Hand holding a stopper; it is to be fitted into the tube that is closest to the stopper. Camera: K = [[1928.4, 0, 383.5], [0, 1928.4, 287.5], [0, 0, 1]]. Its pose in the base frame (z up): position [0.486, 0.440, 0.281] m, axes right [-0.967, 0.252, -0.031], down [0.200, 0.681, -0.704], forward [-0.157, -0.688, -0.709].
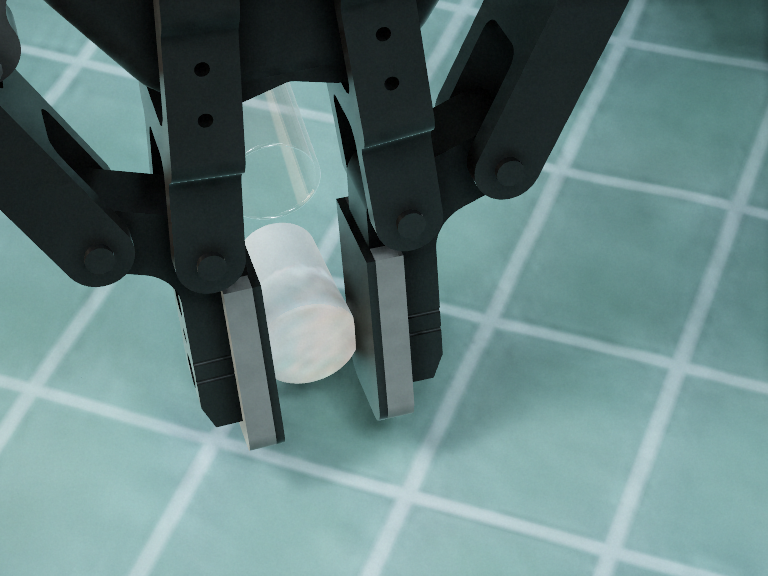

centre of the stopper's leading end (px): (275, 252)
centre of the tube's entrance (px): (271, 182)
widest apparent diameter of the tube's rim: 92 px
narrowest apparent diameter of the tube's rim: 67 px
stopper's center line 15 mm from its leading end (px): (292, 301)
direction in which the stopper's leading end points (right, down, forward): [-0.26, -0.63, 0.73]
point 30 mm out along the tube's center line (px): (306, 286)
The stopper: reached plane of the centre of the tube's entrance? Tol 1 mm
no
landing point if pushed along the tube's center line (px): (265, 222)
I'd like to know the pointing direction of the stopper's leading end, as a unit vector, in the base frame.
[0.01, -1.00, -0.07]
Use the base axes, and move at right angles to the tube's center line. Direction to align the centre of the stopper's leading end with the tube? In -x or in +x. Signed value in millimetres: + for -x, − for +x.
2.0
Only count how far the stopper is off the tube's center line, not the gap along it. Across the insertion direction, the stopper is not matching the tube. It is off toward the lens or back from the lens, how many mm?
Back from the lens, 9.8 mm.
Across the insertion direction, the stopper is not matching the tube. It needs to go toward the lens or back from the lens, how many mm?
Toward the lens, 9.8 mm.
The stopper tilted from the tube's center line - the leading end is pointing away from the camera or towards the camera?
away
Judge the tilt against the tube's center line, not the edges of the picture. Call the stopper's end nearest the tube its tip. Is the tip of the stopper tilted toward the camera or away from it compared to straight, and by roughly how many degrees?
Away from the camera, 4°
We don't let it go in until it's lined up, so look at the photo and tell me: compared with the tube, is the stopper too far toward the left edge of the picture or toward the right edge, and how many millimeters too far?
Toward the left edge, 3.6 mm
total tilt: 4°
